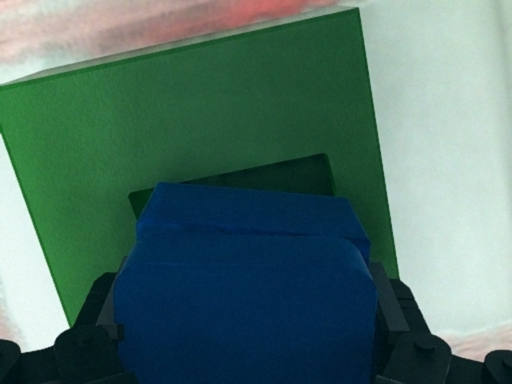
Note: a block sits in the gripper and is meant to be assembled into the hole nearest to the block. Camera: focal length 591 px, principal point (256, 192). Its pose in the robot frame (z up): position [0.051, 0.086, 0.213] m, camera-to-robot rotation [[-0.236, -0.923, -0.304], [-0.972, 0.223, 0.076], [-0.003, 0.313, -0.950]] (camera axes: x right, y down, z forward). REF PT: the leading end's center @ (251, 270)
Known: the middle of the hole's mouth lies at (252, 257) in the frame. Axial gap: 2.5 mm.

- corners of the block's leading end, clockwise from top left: (158, 180), (358, 197), (335, 352), (151, 338)
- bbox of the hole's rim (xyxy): [128, 150, 367, 352]
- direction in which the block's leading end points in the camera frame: [-0.01, -0.29, 0.96]
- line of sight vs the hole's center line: 25 deg
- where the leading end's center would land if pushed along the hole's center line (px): (251, 267)
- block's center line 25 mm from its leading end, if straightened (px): (250, 307)
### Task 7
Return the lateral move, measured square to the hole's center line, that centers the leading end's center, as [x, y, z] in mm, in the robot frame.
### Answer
[3.5, -1.1, 0.0]
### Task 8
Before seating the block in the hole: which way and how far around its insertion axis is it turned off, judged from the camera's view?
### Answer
clockwise 17°
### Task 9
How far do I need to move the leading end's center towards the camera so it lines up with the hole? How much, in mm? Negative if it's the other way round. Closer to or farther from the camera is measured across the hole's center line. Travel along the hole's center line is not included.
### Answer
3.7
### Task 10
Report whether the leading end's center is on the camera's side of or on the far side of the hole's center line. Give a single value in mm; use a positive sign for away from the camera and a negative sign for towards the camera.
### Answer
3.7
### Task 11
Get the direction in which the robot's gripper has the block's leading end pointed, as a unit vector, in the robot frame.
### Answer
[-0.02, 0.02, -1.00]
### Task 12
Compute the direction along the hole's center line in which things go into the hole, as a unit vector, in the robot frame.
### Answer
[0.00, 0.00, -1.00]
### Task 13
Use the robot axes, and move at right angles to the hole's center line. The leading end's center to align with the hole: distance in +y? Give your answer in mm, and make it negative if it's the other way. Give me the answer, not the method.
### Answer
-1.1
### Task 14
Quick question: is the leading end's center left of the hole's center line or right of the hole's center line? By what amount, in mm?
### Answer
0.2 mm left
